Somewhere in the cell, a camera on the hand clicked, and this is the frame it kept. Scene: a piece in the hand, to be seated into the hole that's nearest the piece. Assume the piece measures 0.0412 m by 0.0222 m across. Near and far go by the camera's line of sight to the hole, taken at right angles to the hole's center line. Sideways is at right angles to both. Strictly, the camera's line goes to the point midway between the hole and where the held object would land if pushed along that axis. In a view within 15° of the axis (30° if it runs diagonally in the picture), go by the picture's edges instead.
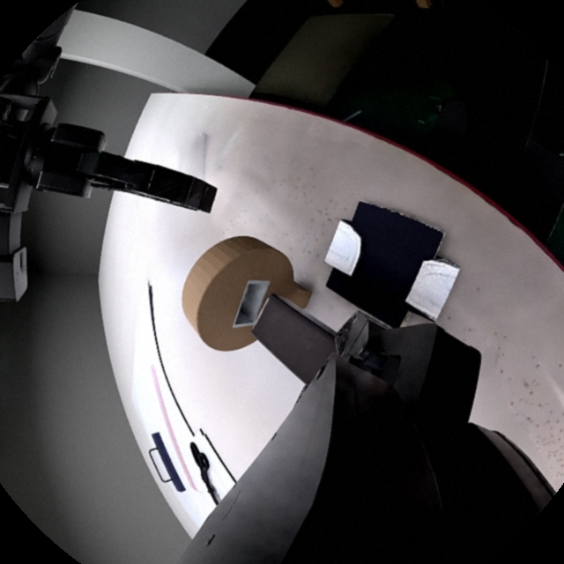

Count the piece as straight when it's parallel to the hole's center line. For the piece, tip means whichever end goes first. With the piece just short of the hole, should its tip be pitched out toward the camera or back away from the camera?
Out toward the camera

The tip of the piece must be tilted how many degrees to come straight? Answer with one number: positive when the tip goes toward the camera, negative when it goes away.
+6.8°

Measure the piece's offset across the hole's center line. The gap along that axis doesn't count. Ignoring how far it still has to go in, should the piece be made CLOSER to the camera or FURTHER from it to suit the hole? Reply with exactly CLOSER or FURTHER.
CLOSER

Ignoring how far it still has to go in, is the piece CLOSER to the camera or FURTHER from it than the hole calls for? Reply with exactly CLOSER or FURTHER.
FURTHER

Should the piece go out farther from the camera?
No

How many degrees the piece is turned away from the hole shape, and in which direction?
12.8° clockwise

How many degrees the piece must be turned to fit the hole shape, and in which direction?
12.8° counterclockwise
